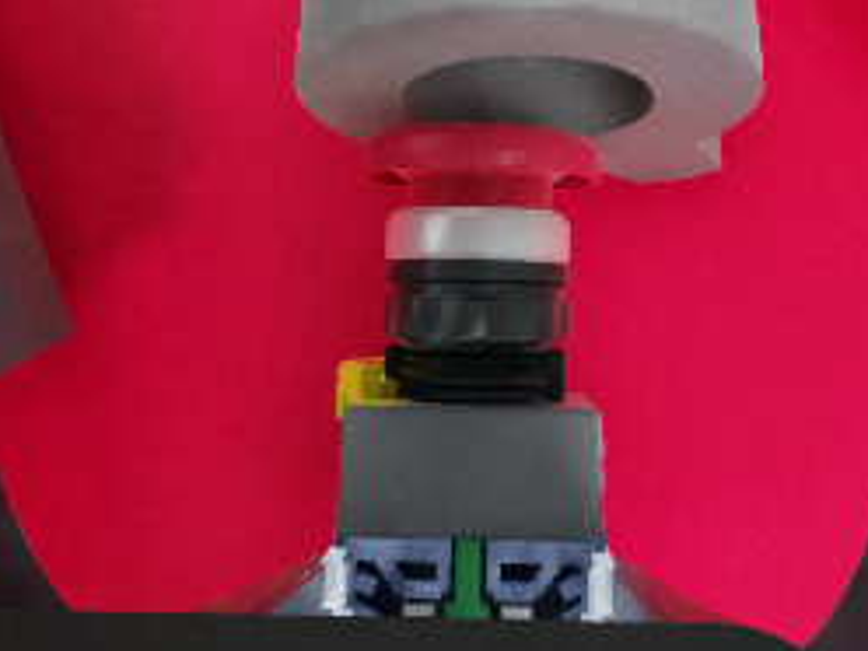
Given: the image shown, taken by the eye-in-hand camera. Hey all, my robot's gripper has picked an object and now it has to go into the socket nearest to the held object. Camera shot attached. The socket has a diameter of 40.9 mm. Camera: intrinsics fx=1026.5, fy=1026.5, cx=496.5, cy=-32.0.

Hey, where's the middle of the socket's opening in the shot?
[527, 103]
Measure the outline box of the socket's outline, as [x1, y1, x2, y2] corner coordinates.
[401, 54, 654, 141]
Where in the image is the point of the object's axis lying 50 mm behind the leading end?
[472, 465]
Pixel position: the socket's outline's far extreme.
[524, 142]
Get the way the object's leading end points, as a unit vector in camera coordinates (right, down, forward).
[0.02, -0.95, 0.31]
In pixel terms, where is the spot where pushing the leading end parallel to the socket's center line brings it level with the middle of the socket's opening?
[481, 112]
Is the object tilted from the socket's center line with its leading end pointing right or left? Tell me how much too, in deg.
0°
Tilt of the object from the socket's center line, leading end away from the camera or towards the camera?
Towards
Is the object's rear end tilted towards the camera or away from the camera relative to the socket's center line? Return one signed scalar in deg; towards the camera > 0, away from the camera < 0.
-9
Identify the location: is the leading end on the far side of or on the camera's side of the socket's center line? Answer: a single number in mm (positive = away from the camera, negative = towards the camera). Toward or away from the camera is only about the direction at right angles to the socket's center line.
4.6
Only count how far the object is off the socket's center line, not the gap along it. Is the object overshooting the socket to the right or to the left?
left
